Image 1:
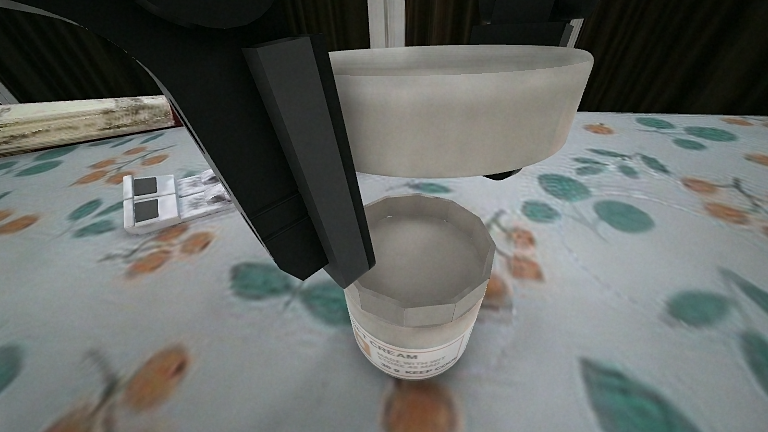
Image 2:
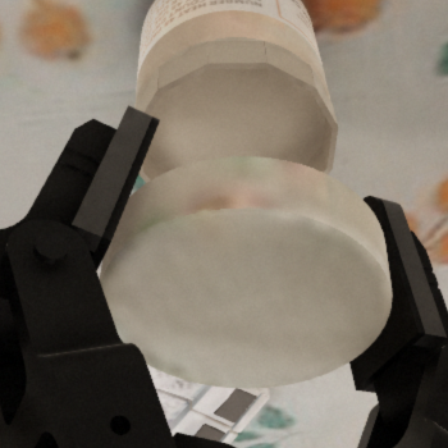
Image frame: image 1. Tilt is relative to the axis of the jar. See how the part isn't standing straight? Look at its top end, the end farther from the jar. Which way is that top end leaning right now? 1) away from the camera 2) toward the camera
1

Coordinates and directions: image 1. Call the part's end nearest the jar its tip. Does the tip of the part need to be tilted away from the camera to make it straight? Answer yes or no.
yes

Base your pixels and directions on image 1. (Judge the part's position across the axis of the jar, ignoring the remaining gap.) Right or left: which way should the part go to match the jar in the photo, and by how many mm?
Left, 0.6 mm

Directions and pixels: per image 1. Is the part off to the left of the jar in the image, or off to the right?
It's off to the right.
